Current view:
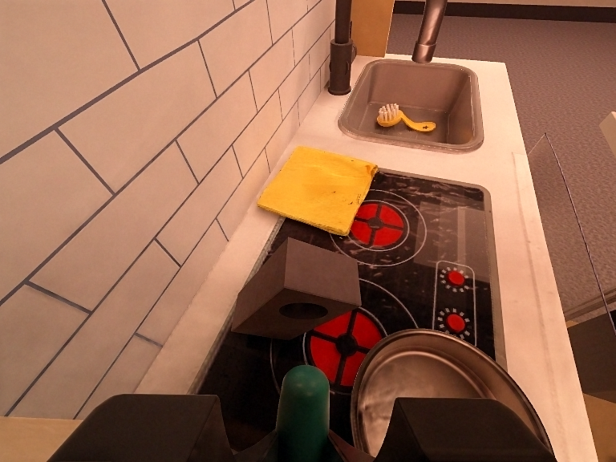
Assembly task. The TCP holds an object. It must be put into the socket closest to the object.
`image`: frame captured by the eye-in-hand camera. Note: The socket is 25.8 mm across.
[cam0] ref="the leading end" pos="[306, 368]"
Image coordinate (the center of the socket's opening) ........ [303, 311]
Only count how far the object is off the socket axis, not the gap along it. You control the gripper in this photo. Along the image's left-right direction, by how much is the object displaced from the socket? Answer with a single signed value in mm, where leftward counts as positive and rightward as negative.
-2.2 mm
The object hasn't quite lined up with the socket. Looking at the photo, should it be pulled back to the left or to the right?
It should be pulled back to the left.
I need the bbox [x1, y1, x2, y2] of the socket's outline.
[279, 302, 328, 319]
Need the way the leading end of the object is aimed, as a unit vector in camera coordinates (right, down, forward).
[0.04, -1.00, 0.06]
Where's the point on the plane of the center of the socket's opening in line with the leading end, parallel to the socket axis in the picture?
[307, 315]
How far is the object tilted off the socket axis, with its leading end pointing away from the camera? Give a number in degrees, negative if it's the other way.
-32.8
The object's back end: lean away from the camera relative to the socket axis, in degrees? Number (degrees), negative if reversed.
32.8
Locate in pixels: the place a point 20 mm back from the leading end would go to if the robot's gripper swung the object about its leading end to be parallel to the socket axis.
[305, 419]
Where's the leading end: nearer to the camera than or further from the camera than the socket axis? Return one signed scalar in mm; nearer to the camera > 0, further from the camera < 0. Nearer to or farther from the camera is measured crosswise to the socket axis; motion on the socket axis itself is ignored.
-5.2
